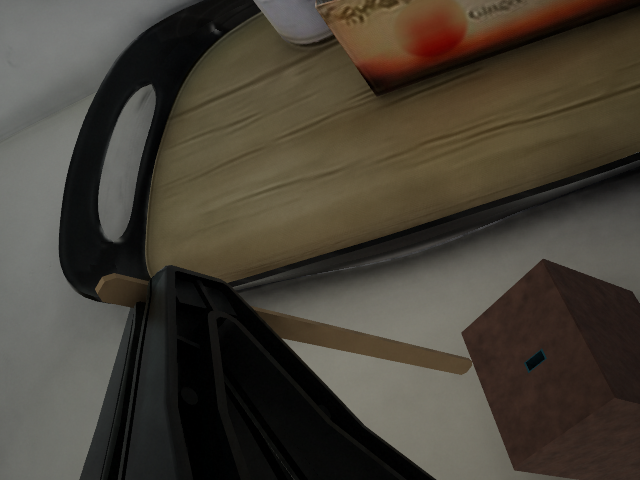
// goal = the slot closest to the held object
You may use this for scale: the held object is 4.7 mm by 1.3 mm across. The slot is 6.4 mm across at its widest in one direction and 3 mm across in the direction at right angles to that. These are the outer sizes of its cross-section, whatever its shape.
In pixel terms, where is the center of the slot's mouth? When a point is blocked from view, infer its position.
x=535, y=360
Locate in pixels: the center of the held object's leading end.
x=468, y=367
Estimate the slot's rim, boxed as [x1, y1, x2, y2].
[525, 350, 544, 371]
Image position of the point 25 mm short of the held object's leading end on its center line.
x=413, y=355
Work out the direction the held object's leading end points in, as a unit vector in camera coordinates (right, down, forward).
[0.67, 0.24, 0.70]
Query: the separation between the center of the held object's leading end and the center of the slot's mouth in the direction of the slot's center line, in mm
28.5
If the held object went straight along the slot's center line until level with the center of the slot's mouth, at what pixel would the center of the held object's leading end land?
x=541, y=384
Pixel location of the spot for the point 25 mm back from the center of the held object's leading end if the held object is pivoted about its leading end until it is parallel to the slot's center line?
x=394, y=349
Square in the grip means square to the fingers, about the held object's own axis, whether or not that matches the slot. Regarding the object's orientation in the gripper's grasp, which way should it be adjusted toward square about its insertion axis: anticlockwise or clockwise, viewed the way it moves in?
Clockwise
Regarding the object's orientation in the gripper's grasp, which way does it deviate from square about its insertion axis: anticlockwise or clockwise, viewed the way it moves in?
Anticlockwise
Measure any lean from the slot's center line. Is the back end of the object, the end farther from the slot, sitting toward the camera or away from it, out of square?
Toward the camera
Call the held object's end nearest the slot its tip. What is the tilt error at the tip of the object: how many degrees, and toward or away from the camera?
16° away from the camera
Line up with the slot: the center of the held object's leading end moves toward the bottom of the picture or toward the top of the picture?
Up
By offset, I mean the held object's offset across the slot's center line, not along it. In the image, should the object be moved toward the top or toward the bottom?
Top
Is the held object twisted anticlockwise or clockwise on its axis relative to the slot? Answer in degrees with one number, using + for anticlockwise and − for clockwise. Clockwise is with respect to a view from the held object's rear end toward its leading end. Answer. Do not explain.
18
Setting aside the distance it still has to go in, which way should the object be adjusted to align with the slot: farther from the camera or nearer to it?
Farther
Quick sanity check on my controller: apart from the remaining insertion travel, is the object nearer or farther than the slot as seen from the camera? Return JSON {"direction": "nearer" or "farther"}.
{"direction": "nearer"}
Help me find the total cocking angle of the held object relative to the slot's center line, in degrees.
16
